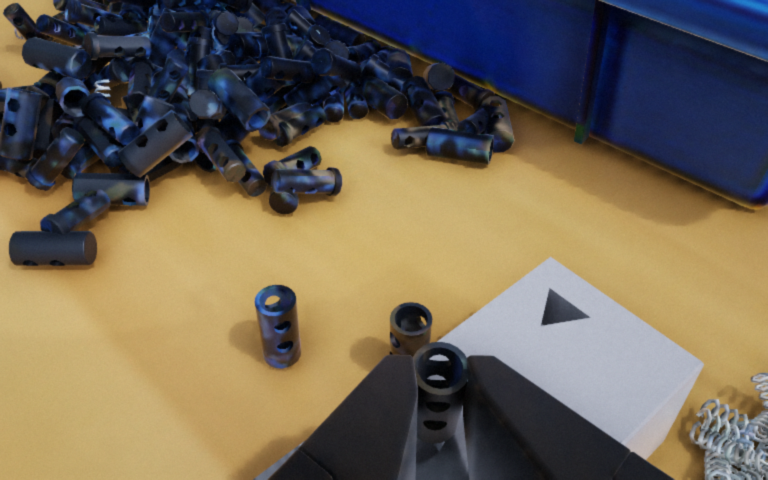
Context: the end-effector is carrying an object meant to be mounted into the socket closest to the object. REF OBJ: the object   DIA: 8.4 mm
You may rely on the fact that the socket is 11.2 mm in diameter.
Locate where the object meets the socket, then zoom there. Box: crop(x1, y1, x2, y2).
crop(350, 300, 530, 480)
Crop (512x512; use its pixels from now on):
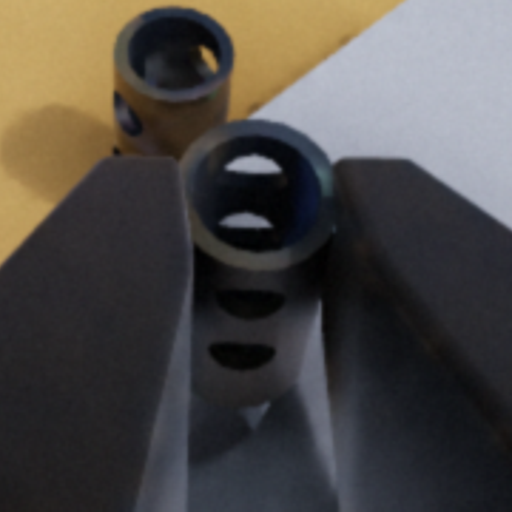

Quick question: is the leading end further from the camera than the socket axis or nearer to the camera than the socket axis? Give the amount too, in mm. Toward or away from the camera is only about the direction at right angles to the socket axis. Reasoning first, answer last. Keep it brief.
Leading end at (234,340), socket at (174,371)
Gap along the axis ≈ 1.1 mm
Pushed straight in, it lands at (234,349)
Its miss has a component of 26.9 px further from the camera
Scale that way ≈ 15.49 px/mm
Offset = 26.9 / 15.49 = 1.7 mm
Final answer: Further, 1.7 mm

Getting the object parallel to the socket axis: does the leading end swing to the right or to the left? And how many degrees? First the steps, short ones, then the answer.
Leading end at (234,340)
10 mm back along its center line: (246,262)
If it were straight, that would be at (243,240)
The difference has a component of 4.1 px to the right
At about 18.77 px/mm, that's 4.1 / 18.77 = 0.2 mm
Its rear end leans asin(0.2 / 10) = 1° that way, so its leading end points to the left
Final answer: Right, 1°

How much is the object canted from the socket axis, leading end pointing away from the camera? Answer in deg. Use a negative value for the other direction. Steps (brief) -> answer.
If it were straight, the object would be seen about 31° from end-on
It's seen about 24° from end-on
Its rear end leans 31 - 24 = 7° nearer to the camera, so its leading end points further from the camera
Final answer: 7

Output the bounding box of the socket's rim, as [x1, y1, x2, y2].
[76, 286, 272, 463]

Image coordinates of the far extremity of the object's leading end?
(239,271)

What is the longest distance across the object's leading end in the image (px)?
149 px

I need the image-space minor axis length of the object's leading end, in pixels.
137 px

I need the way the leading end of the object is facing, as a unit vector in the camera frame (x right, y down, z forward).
[-0.01, 0.61, 0.80]

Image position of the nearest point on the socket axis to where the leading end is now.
(174,361)
